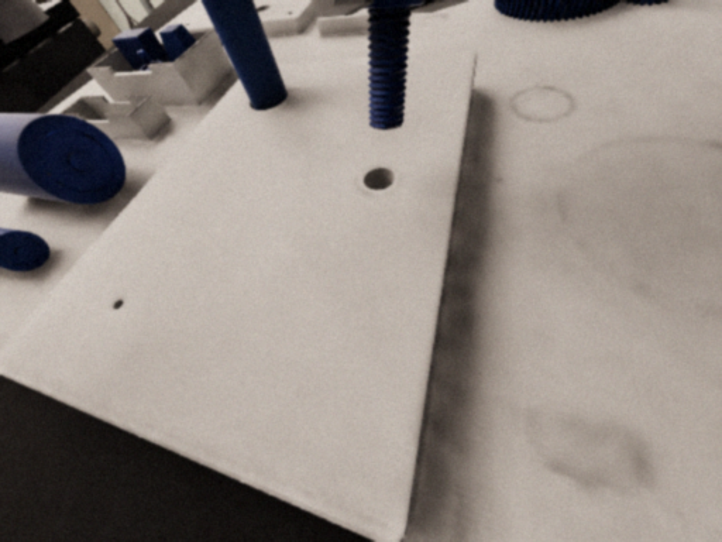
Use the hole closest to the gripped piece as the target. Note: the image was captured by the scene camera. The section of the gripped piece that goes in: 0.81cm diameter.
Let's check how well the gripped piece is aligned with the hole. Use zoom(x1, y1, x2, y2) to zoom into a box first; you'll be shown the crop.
zoom(250, 0, 540, 290)
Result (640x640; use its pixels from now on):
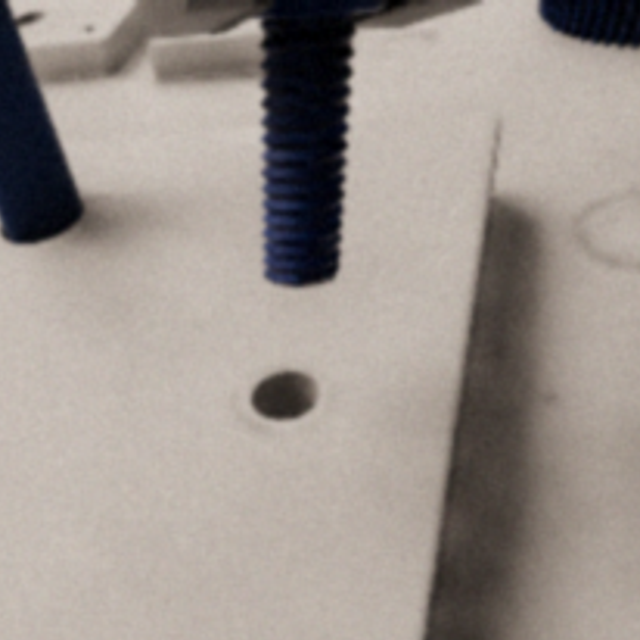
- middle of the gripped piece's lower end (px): (301, 274)
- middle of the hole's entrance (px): (285, 394)
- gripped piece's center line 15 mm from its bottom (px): (305, 91)
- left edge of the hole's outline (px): (251, 399)
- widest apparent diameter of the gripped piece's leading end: 76 px
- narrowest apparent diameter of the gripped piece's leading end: 27 px
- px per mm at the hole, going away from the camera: 5.2
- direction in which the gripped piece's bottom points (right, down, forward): [0.04, 0.68, 0.73]
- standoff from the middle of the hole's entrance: 16.4 mm
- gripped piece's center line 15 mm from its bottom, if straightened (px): (286, 105)
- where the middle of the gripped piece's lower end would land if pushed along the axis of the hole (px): (311, 395)
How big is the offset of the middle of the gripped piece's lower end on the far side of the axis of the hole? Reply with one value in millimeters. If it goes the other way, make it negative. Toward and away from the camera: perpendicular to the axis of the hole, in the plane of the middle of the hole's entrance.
-0.9
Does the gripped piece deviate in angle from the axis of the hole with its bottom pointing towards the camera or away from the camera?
towards
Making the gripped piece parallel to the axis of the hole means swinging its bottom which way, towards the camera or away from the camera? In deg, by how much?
away, 13 deg
